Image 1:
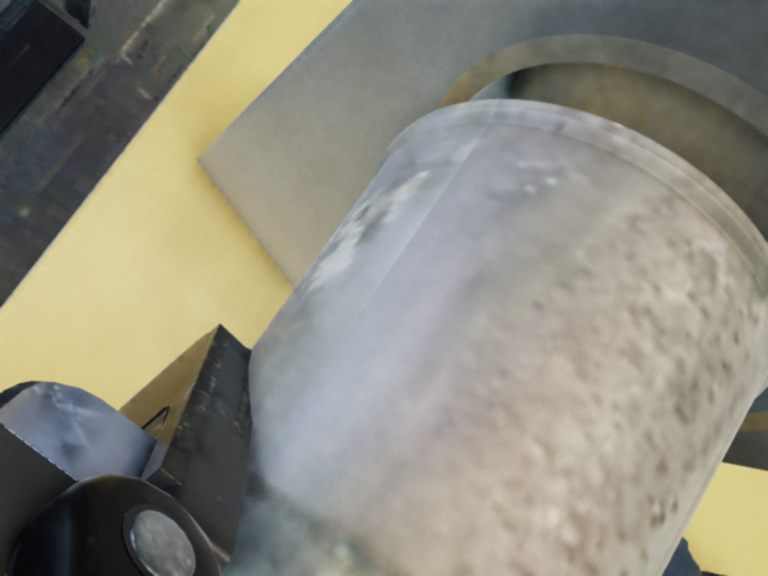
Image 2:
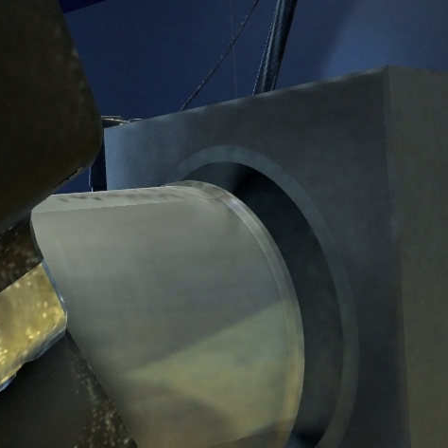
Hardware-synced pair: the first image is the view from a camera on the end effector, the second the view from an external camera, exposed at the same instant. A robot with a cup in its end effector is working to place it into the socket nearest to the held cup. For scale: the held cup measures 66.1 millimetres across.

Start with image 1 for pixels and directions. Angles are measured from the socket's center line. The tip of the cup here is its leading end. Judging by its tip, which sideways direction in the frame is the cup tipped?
Left
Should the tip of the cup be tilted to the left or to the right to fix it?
The tip should be tilted to the right.
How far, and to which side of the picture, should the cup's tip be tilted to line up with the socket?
7.8° to the right
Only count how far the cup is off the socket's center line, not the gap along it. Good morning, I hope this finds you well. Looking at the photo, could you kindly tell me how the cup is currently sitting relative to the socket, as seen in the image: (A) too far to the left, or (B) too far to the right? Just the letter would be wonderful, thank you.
A
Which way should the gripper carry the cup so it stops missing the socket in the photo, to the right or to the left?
It should carry it to the right.
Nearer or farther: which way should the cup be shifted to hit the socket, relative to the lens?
Nearer
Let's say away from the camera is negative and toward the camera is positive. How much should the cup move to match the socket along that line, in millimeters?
+1.1 mm
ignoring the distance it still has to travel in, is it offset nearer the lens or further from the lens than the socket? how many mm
further from the lens, 1.1 mm
